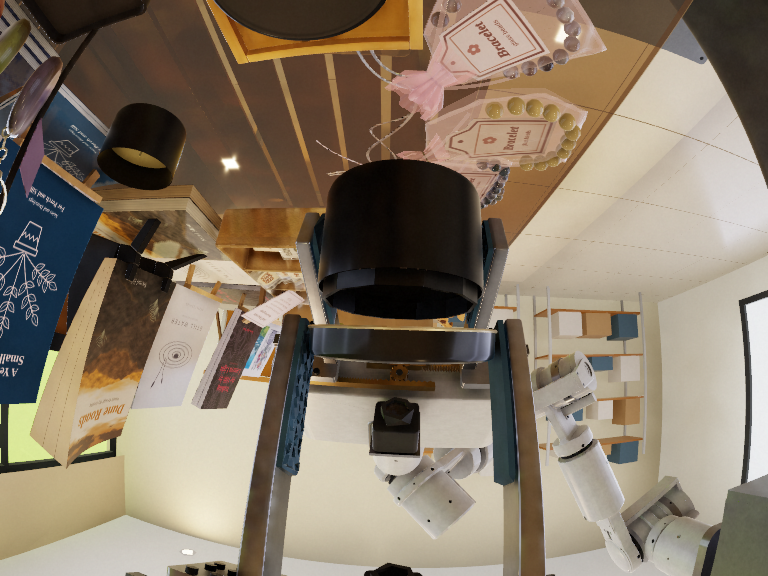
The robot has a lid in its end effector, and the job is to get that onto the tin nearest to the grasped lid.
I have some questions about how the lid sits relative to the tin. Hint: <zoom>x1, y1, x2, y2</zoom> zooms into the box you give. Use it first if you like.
<zoom>270, 170, 590, 490</zoom>
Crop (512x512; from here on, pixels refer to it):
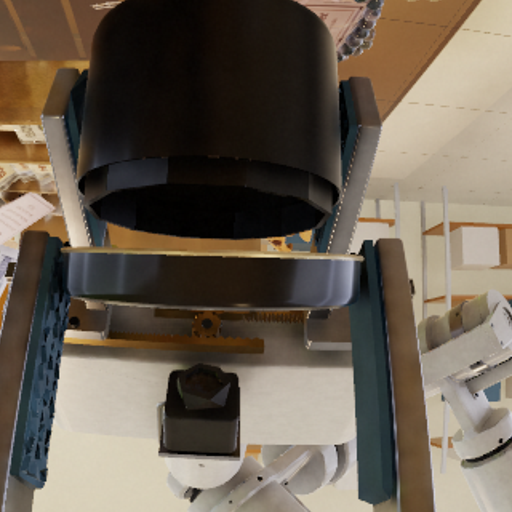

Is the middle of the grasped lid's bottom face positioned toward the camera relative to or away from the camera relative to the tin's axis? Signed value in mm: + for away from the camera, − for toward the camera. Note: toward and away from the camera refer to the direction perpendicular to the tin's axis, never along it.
-7.5

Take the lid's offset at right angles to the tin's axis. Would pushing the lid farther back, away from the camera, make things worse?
No

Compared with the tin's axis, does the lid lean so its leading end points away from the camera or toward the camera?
Toward

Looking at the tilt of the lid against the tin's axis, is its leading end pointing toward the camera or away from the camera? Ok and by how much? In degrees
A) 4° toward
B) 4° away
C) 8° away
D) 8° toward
D

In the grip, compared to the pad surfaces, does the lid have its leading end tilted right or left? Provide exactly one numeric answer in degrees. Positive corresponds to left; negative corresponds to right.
0
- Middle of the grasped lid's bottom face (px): (212, 254)
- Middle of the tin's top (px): (207, 217)
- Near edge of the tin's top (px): (208, 183)
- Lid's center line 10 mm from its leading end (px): (210, 298)
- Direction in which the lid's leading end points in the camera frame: [0.03, -0.99, 0.13]
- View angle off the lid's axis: 89°
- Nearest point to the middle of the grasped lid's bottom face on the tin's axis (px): (205, 259)
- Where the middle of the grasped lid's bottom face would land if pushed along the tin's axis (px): (214, 210)
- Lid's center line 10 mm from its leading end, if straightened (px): (210, 298)
